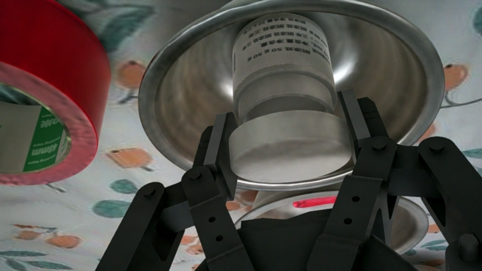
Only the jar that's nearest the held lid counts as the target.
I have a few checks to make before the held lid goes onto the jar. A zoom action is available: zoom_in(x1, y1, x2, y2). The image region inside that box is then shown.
zoom_in(170, 10, 370, 210)
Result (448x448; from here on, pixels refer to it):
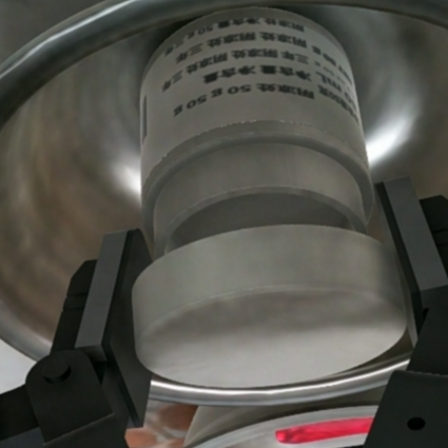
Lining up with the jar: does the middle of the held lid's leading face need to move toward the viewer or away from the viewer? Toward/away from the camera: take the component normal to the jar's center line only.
Away
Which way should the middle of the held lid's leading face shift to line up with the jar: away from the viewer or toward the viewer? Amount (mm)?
3.0 mm away
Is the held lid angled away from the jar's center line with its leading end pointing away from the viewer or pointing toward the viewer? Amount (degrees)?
12 degrees toward
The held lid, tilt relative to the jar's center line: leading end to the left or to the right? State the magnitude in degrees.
2 degrees left
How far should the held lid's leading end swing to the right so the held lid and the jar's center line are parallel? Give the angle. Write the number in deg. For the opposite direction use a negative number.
2
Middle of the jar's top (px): (261, 256)
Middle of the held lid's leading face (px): (263, 285)
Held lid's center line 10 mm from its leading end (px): (269, 333)
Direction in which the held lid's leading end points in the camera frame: [-0.07, -0.91, 0.41]
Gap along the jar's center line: 9.2 mm
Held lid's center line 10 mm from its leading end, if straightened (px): (267, 328)
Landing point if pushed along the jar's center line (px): (259, 247)
